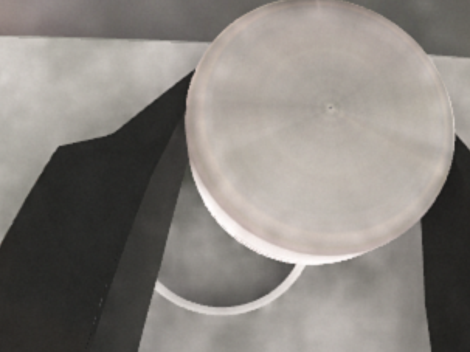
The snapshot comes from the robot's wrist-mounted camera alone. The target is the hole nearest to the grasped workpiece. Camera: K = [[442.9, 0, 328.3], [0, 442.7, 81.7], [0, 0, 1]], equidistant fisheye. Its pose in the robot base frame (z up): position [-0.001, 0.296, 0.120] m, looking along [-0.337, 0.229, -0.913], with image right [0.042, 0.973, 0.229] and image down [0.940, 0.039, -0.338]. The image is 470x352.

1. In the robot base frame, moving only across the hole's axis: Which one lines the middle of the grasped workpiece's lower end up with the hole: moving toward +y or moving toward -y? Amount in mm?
16.3 mm -y

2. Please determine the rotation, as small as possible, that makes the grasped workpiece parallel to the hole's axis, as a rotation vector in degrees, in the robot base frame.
[-1, 6, 0]

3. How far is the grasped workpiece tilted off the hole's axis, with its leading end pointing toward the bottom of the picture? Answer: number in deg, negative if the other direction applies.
+6

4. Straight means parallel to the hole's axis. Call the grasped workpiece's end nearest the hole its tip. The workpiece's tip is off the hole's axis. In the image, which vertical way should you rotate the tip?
Up

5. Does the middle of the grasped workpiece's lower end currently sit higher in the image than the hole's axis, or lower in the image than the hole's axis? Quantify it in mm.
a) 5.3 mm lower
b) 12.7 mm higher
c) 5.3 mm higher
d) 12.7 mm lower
b

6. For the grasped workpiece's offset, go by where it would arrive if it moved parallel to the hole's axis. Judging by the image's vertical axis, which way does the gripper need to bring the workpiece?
Down

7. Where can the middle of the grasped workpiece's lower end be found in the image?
(308, 146)

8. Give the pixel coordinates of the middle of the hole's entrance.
(218, 217)

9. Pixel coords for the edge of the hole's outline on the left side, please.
(122, 209)

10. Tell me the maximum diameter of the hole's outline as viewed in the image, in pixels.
196

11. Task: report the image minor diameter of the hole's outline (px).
190

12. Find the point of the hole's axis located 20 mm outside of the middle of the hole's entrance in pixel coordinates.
(217, 213)

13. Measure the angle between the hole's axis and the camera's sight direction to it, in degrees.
2

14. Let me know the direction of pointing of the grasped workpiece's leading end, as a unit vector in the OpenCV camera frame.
[-0.21, 0.43, 0.88]

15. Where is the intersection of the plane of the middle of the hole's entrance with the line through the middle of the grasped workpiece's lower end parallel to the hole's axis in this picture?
(291, 165)

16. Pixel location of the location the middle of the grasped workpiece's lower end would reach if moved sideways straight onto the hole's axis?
(217, 212)
